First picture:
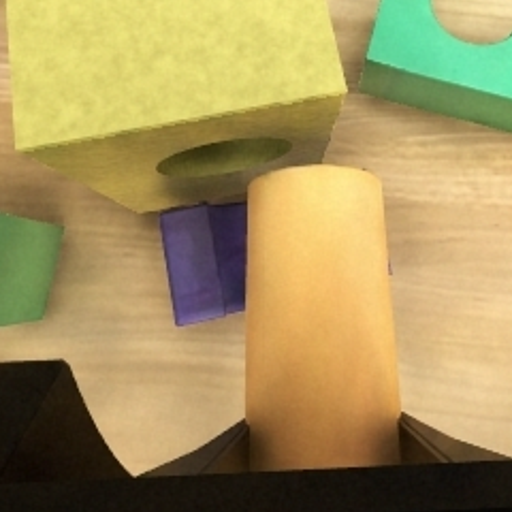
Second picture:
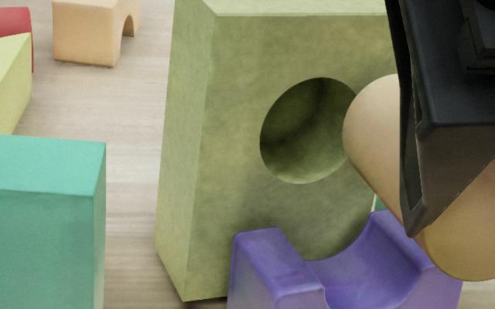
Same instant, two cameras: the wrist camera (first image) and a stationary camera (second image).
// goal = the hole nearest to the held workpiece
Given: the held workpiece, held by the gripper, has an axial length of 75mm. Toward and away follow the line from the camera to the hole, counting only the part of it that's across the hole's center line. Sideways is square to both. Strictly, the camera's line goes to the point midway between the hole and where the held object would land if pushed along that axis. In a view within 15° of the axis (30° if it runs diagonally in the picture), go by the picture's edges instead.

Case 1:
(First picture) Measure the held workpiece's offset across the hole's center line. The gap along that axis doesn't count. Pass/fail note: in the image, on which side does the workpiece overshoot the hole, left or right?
Right
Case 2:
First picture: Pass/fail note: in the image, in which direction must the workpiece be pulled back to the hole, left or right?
Left
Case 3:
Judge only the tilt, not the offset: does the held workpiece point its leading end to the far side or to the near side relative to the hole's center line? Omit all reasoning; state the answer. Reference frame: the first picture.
far side
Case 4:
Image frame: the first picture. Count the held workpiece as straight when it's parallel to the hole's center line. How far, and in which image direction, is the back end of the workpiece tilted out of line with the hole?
11° to the left
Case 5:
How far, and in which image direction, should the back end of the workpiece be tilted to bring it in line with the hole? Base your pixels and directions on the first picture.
11° to the right
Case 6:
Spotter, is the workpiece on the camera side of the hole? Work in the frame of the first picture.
Yes
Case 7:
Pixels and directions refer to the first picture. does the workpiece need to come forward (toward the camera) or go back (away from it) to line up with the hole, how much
back, 7.0 mm
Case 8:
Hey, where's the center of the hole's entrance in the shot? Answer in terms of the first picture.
(225, 158)
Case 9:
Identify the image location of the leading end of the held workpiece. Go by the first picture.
(314, 185)
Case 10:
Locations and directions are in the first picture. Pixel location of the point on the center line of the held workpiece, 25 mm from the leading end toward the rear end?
(316, 274)
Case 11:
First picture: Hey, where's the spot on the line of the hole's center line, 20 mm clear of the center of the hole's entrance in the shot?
(236, 224)
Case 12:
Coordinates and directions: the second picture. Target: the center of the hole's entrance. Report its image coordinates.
(311, 132)
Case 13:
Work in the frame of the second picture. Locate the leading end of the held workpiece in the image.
(392, 127)
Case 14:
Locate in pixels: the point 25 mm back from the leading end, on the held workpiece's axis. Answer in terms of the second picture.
(418, 152)
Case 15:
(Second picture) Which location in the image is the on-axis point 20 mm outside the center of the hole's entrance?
(336, 157)
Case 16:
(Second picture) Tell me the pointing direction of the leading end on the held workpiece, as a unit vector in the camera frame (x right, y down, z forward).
[-0.19, -0.36, 0.91]
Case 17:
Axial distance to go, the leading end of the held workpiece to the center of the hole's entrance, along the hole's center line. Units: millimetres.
14.3 mm
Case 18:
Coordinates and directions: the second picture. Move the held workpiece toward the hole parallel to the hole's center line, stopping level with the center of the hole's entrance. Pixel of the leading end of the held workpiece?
(373, 110)
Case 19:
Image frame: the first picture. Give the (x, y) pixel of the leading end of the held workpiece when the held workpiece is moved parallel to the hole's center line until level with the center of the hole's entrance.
(304, 138)
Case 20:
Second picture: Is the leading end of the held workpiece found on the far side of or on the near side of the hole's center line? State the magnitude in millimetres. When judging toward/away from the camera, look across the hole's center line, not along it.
13.6 mm to the far side
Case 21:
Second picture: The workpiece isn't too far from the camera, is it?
Yes, it is.
